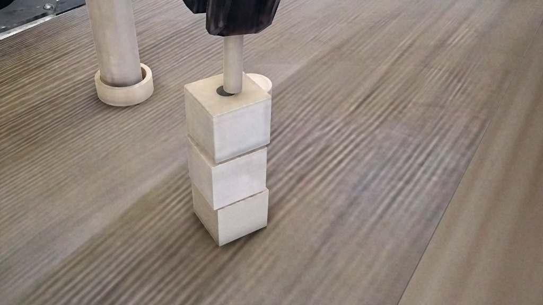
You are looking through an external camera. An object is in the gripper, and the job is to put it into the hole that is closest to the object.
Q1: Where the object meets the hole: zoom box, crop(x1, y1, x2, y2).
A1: crop(180, 0, 290, 110)
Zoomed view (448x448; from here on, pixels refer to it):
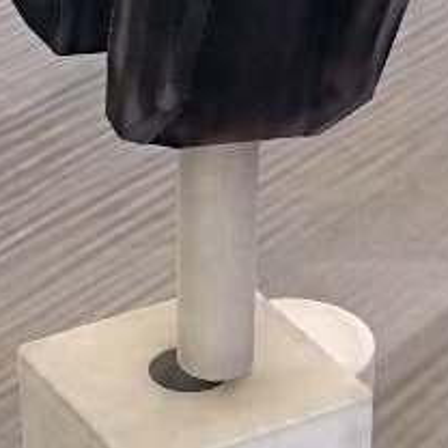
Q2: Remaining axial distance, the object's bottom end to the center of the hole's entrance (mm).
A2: 0.7 mm
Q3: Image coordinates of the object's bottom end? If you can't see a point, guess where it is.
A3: (215, 361)
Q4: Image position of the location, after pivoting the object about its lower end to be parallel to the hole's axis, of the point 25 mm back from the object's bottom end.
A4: (212, 157)
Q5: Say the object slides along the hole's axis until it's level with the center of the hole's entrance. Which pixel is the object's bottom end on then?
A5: (215, 366)
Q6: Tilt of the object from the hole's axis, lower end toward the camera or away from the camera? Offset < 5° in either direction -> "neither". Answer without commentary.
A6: neither
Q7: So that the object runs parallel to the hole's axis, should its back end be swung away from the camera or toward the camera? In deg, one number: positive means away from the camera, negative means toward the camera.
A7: 0
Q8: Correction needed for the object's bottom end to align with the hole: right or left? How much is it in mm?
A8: left, 2.9 mm
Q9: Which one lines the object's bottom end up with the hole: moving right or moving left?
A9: left
